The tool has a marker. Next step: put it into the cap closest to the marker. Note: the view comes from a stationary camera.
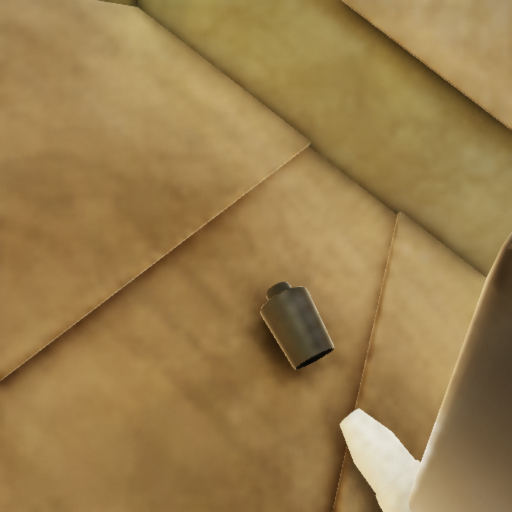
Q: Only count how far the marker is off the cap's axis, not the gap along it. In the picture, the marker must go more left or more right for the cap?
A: More left

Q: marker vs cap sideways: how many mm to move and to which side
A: 1.0 mm, left

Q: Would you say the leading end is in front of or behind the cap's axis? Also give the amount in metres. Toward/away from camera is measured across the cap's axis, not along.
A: Can't tell exactly from this view: probably between 0.0040 m in front and 0.0080 m behind. A closer look or another angle would help.

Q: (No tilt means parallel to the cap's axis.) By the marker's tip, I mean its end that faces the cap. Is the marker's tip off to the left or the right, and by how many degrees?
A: The left, 10.2°

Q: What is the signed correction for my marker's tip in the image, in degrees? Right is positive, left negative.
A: 10.2°

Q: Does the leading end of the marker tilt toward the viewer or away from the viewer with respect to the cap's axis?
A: Away
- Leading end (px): x=349, y=416
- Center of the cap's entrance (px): x=314, y=358
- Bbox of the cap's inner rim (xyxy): [294, 347, 333, 368]
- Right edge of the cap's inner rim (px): x=333, y=347
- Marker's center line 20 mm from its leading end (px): x=399, y=481
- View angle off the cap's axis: 83.5°
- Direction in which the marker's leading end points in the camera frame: [-0.52, -0.60, 0.60]
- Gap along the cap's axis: 0.0200 m
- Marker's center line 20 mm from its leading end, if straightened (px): x=387, y=487
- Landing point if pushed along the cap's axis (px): x=317, y=357
